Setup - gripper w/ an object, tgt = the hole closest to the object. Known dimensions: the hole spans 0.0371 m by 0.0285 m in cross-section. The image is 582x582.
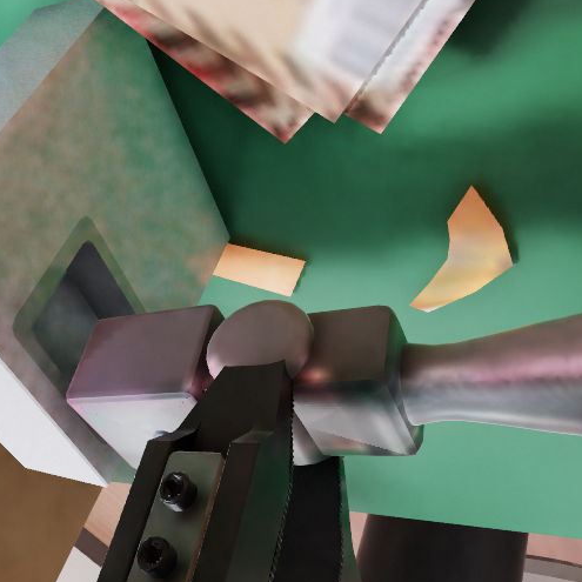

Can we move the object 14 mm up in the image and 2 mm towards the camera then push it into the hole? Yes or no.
No. Tilt the object's rear end 9° down in the image, pivoting on its leading end. Then make that move, and push it straight in.
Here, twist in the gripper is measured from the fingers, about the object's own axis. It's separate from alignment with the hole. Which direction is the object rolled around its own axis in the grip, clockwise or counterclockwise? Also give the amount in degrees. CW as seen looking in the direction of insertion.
counterclockwise, 1°
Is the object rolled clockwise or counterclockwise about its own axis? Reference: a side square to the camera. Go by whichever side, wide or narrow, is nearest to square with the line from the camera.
clockwise
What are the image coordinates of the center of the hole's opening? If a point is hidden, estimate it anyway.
(96, 334)
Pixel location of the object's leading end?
(114, 396)
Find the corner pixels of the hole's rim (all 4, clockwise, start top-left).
(88, 235), (150, 338), (104, 427), (27, 329)
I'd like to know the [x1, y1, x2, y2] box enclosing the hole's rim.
[27, 235, 150, 427]
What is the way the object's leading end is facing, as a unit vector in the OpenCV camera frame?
[-0.83, 0.10, 0.55]
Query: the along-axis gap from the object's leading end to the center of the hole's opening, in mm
6 mm
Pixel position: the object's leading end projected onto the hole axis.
(115, 336)
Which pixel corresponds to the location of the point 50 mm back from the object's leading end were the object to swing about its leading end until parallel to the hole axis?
(320, 426)
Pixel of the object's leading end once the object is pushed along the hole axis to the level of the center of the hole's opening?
(95, 393)
